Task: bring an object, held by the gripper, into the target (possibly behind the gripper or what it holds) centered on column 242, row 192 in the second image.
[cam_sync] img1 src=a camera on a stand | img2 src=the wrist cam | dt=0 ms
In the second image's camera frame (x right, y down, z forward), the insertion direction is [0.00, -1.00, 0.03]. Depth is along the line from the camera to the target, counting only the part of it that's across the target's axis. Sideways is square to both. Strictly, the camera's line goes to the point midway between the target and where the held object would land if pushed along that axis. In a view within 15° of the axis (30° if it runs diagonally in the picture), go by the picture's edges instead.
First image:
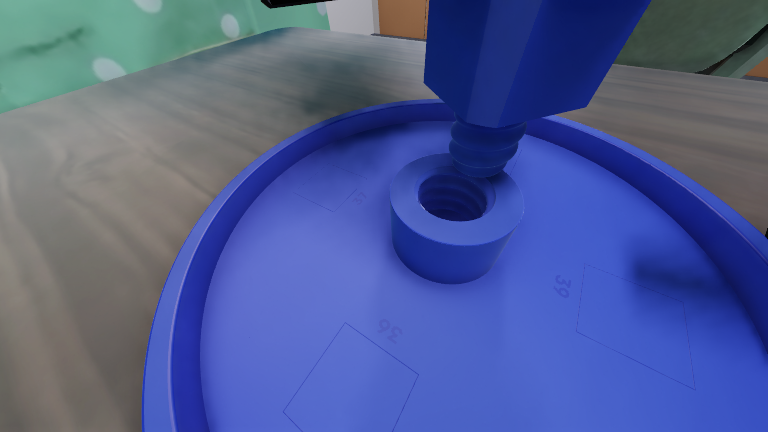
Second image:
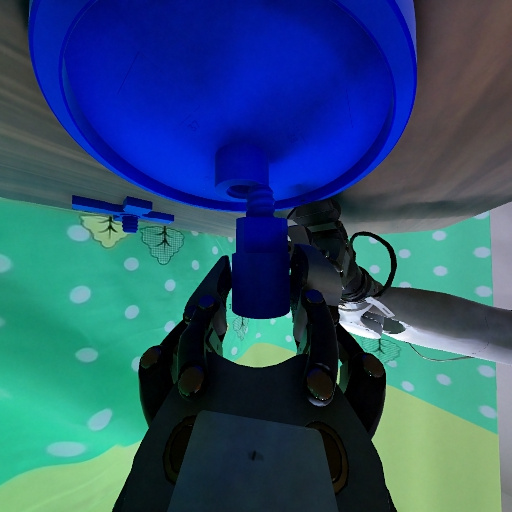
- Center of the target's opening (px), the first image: (455, 191)
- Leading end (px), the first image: (476, 164)
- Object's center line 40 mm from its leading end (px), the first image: (518, 27)
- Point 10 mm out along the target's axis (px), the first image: (460, 167)
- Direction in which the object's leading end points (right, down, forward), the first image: [0.05, 0.64, 0.77]
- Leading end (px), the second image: (260, 189)
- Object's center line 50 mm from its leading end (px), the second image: (260, 254)
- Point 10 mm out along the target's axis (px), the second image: (242, 205)
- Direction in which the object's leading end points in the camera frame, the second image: [0.00, -1.00, 0.02]
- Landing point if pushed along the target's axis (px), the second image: (260, 188)
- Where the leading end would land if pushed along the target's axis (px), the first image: (475, 165)
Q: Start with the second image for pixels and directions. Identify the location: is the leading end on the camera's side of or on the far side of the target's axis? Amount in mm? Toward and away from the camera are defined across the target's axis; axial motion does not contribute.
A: Camera's side, 8.9 mm
